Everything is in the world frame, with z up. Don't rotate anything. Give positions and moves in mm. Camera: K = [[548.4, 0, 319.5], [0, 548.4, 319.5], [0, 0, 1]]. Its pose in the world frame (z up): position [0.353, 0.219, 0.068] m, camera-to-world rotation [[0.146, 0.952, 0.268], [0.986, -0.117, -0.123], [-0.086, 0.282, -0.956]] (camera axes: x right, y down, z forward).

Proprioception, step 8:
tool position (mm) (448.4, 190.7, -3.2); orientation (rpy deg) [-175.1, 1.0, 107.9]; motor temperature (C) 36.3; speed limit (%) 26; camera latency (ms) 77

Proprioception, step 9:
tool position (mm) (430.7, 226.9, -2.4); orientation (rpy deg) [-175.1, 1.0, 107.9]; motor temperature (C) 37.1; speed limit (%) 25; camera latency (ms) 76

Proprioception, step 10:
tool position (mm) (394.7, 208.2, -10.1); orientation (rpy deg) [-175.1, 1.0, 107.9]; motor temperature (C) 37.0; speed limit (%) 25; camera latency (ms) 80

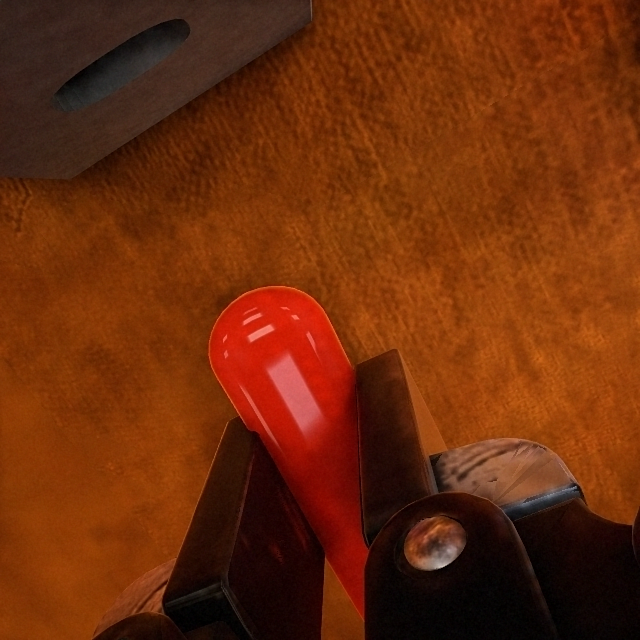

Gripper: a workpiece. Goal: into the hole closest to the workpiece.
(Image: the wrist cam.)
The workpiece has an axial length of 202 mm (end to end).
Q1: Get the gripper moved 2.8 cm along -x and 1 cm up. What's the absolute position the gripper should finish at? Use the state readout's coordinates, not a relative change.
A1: (366.7, 208.2, -0.1)
